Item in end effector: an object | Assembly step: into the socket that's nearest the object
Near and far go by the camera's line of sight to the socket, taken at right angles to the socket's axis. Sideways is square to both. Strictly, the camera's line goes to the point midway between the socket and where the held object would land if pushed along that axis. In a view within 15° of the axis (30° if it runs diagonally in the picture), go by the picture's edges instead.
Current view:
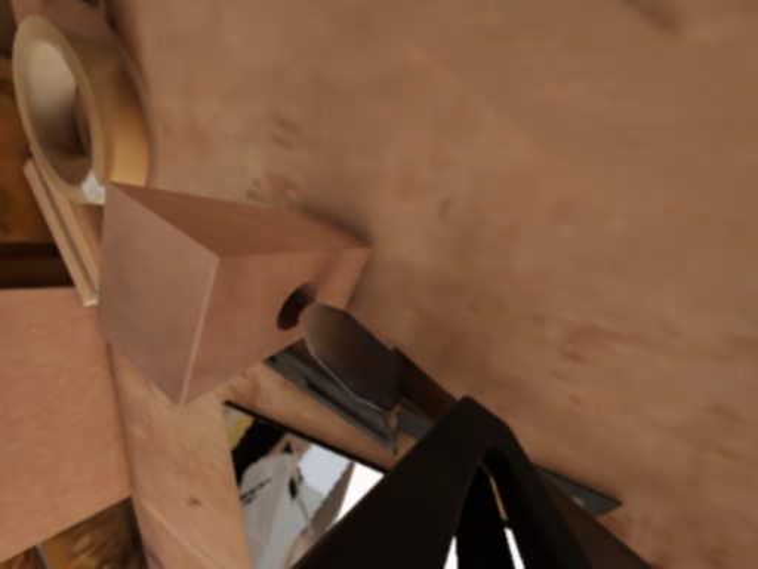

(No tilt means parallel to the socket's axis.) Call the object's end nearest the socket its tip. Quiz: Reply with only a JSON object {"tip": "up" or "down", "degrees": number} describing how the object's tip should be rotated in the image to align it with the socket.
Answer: {"tip": "down", "degrees": 8}
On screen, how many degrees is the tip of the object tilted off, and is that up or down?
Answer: 8°, up
